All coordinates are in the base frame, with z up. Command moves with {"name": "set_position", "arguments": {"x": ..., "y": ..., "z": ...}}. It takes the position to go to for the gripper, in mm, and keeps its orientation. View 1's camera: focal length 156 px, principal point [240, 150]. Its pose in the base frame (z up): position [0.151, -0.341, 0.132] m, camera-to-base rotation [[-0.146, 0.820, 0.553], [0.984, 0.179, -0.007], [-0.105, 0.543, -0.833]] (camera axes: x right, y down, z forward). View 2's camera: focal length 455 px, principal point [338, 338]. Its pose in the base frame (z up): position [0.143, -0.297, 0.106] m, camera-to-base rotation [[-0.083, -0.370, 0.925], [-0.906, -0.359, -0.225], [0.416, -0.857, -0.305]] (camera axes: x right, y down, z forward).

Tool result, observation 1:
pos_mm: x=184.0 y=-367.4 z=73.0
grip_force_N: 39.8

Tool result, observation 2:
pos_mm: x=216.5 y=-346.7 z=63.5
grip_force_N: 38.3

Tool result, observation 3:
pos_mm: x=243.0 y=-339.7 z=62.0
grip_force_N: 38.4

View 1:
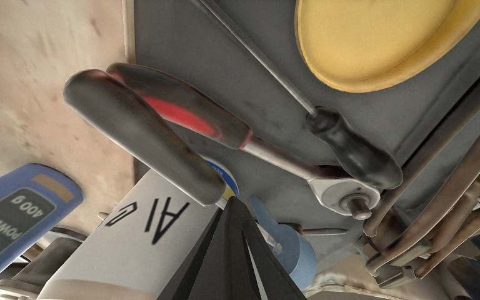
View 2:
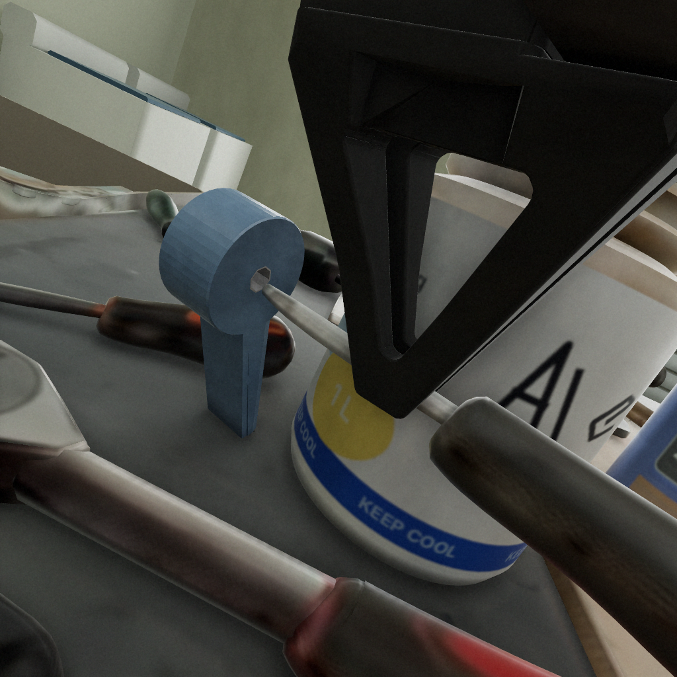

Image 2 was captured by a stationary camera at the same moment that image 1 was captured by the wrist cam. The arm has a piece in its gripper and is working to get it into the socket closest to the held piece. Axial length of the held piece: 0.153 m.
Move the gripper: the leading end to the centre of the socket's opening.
{"name": "set_position", "arguments": {"x": 246.1, "y": -337.6, "z": 63.2}}
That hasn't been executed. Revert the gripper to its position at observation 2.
{"name": "set_position", "arguments": {"x": 216.5, "y": -346.7, "z": 63.5}}
